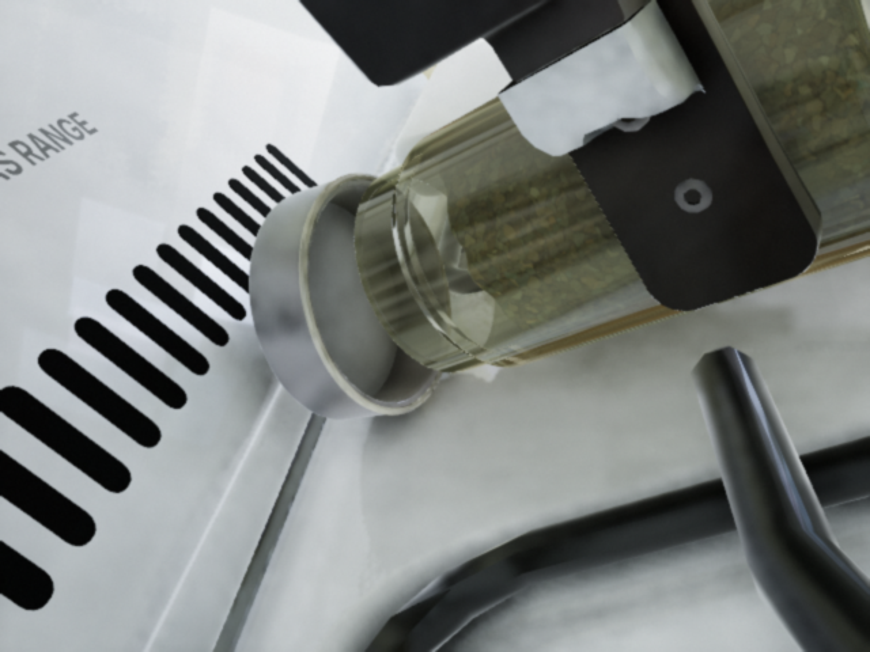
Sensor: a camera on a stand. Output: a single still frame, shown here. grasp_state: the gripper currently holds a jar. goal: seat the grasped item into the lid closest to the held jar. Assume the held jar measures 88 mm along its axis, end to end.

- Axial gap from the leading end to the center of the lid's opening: 6 mm
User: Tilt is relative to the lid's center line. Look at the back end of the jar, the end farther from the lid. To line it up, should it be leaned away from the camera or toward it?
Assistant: Away
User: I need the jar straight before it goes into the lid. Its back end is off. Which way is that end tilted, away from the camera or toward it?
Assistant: Toward the camera.
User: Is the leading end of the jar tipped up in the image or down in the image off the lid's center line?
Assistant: Down
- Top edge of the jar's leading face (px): (396, 170)
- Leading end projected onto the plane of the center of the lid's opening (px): (404, 276)
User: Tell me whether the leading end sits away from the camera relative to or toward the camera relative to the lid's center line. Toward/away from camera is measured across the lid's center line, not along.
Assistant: Away
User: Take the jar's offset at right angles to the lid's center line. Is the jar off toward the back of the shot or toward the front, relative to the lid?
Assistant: Toward the back
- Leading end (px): (431, 270)
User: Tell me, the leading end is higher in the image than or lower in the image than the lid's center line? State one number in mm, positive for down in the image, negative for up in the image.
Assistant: -2
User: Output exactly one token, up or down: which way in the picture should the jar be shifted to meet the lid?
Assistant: down
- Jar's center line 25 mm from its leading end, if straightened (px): (550, 242)
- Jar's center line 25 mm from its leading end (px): (537, 224)
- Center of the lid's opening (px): (384, 292)
